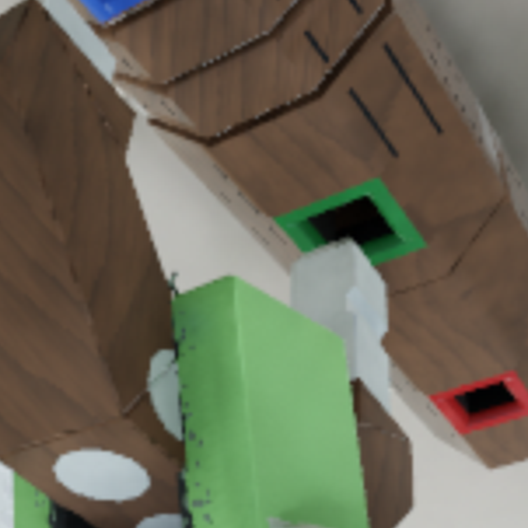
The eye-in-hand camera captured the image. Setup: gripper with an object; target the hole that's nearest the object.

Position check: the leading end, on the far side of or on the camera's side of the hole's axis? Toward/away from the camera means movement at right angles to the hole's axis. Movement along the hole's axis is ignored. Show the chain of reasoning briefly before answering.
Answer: Leading end at (338, 260), hole at (351, 232)
Gap along the axis ≈ 10.5 mm
Pushed straight in, it lands at (335, 214)
Its miss has a component of 18.7 px towards the camera
Scale that way ≈ 3.7 px/mm
Offset = 18.7 / 3.7 = 5.1 mm
Final answer: Camera's side
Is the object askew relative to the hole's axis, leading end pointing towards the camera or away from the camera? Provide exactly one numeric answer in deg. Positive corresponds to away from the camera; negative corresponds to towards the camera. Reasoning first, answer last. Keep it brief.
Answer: Leading end at (338, 260)
10 mm back along its center line: (338, 303)
If it were straight, that would be at (340, 306)
The difference has a component of 3.1 px towards the camera
At about 3.66 px/mm, that's 3.1 / 3.66 = 0.8 mm
Its back end leans asin(0.8 / 10) = 5° that way, so its leading end points away from the camera
Final answer: 5
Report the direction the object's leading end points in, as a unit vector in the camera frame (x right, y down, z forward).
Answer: [0.09, -0.74, 0.67]
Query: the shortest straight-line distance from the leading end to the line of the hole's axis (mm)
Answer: 5.7
